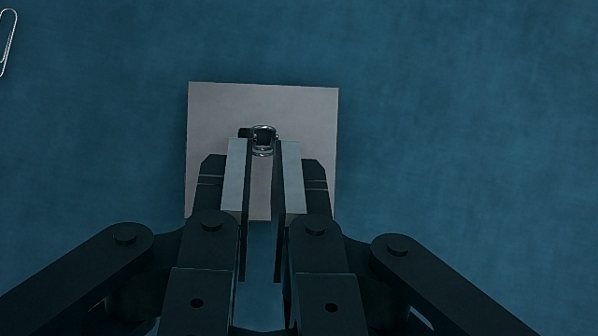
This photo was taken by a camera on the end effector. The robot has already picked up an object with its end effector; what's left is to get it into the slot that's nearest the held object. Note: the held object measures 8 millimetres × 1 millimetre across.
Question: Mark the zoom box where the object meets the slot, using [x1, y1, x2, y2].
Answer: [200, 110, 300, 210]
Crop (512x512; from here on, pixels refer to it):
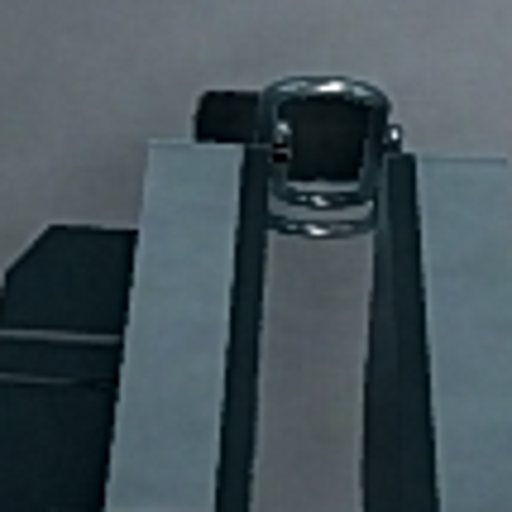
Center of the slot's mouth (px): (290, 138)
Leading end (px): (316, 232)
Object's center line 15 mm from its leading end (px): (324, 159)
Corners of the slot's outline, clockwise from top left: (193, 89), (389, 97), (386, 186), (190, 179)
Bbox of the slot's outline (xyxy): [190, 89, 389, 186]
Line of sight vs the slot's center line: 0.8°
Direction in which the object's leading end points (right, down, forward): [-0.08, 0.25, 0.96]
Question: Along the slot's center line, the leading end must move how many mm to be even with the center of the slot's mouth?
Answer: Can't tell exactly when looking along the axis: about 12 to 36 mm. A side view would settle it.
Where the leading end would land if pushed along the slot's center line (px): (310, 221)
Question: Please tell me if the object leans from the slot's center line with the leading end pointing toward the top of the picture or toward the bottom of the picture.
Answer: Down
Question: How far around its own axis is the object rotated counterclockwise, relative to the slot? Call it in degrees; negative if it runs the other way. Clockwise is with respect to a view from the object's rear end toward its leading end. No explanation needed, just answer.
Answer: -1.1
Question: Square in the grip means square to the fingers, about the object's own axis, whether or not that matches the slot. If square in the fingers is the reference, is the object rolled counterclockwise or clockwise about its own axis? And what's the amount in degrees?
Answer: 0.3° clockwise
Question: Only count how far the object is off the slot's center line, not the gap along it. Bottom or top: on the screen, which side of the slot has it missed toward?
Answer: bottom
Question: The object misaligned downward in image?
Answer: Yes
